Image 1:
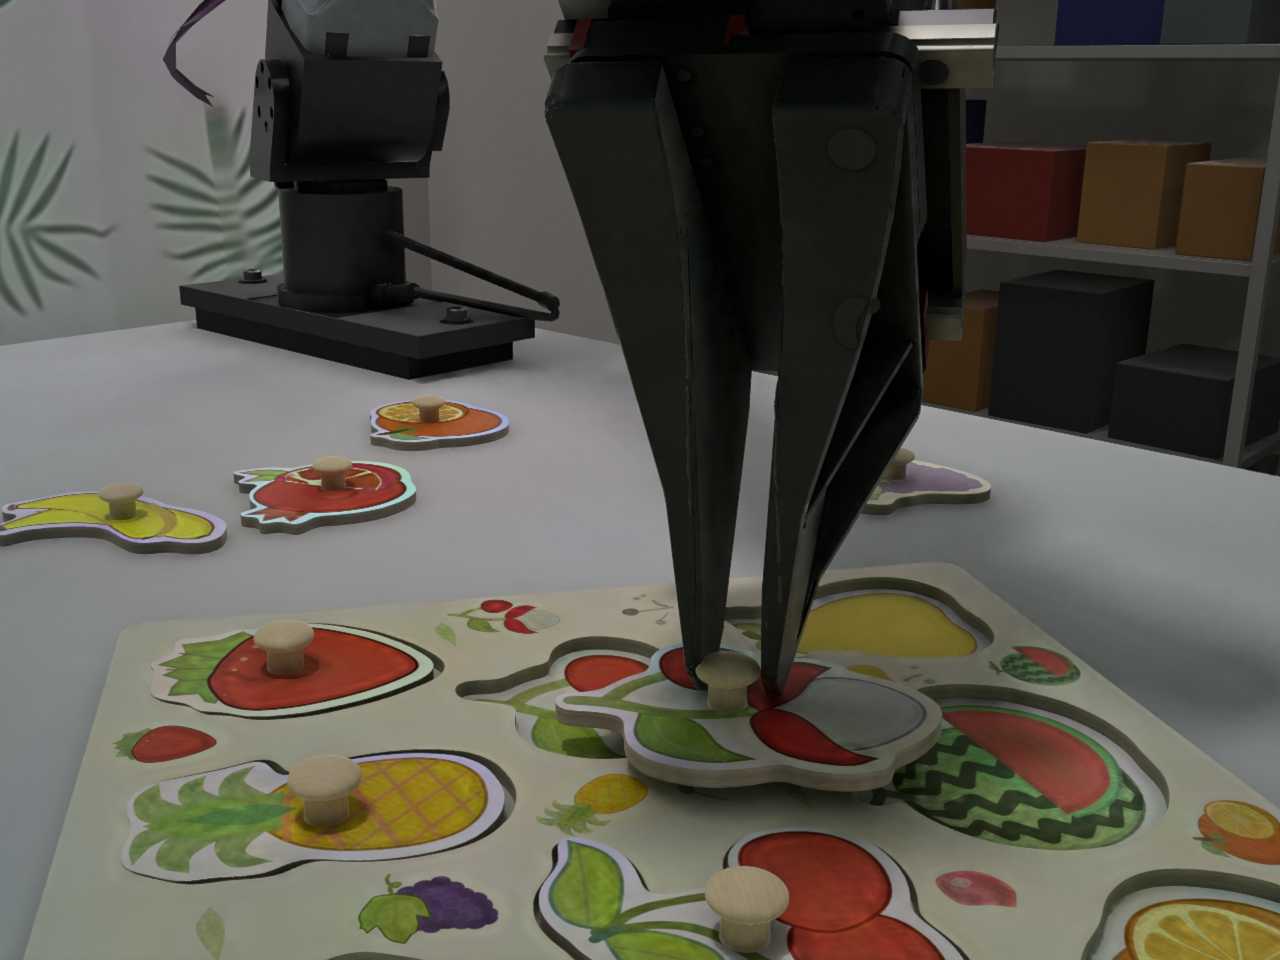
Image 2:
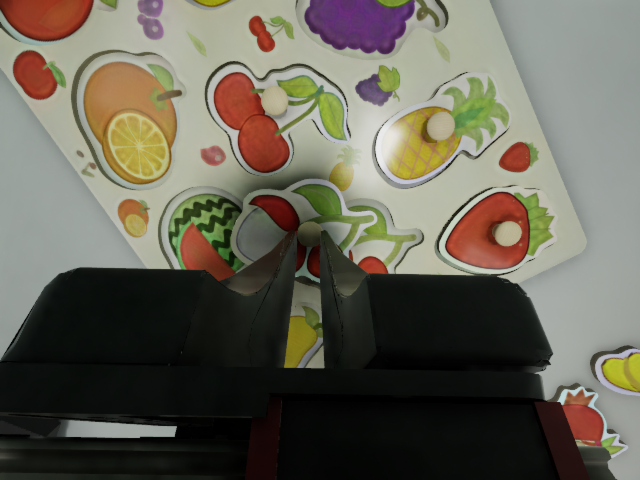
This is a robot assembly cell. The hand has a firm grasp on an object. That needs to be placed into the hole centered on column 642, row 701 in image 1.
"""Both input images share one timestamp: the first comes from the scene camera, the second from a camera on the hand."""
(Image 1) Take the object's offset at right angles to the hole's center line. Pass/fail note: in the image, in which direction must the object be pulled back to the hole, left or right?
Left

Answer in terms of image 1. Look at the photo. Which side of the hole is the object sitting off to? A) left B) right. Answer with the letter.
B

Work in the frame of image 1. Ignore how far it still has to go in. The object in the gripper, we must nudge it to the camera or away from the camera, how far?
Away from the camera, 17 mm.
